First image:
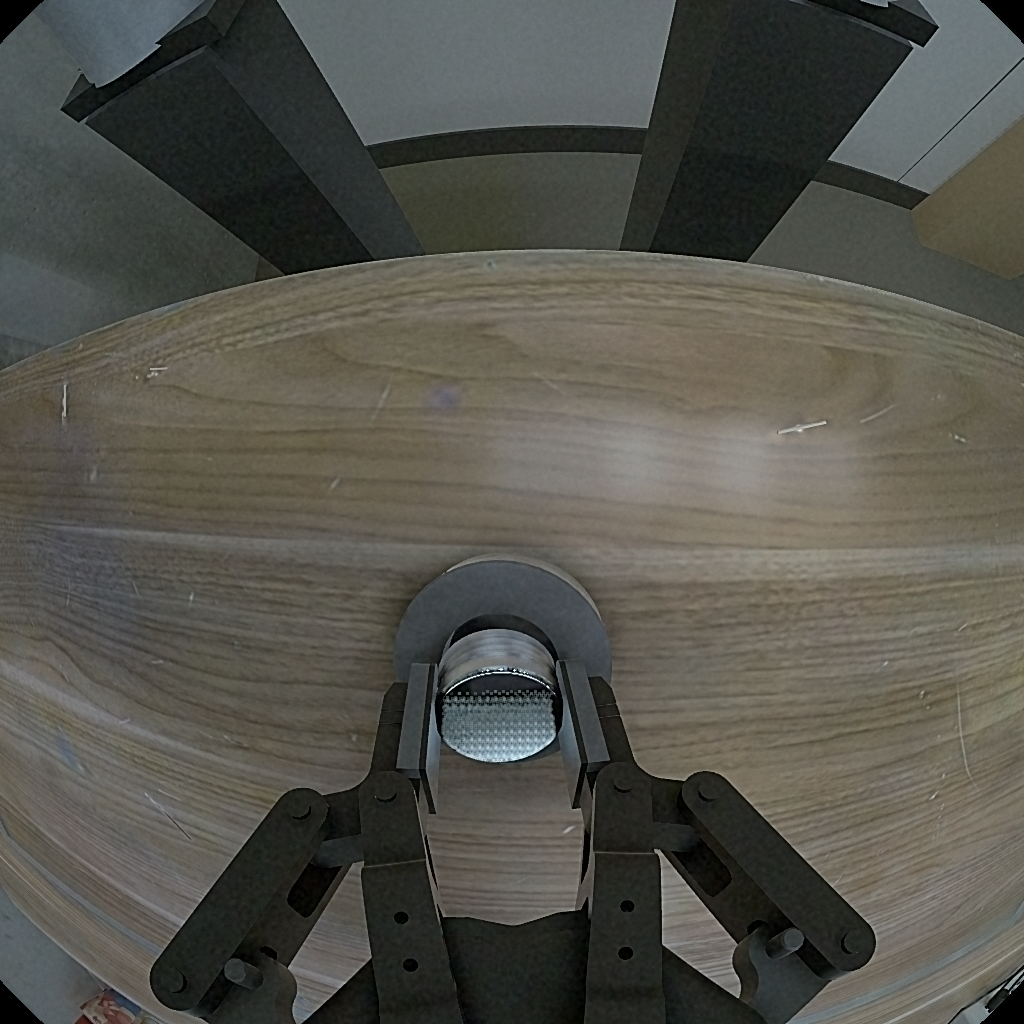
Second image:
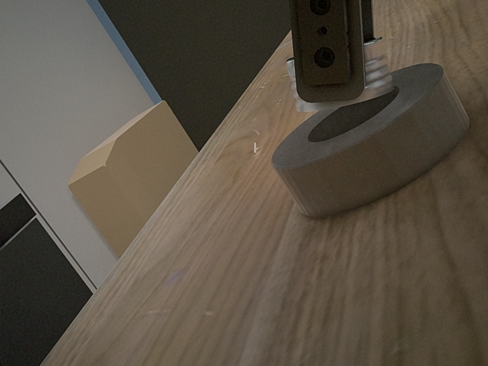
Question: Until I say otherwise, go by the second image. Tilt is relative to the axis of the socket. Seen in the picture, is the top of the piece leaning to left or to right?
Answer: right

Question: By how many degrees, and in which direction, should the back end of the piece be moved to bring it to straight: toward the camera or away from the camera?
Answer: 5°, toward the camera

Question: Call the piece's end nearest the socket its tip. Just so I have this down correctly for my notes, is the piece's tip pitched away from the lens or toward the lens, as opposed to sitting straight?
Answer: Toward
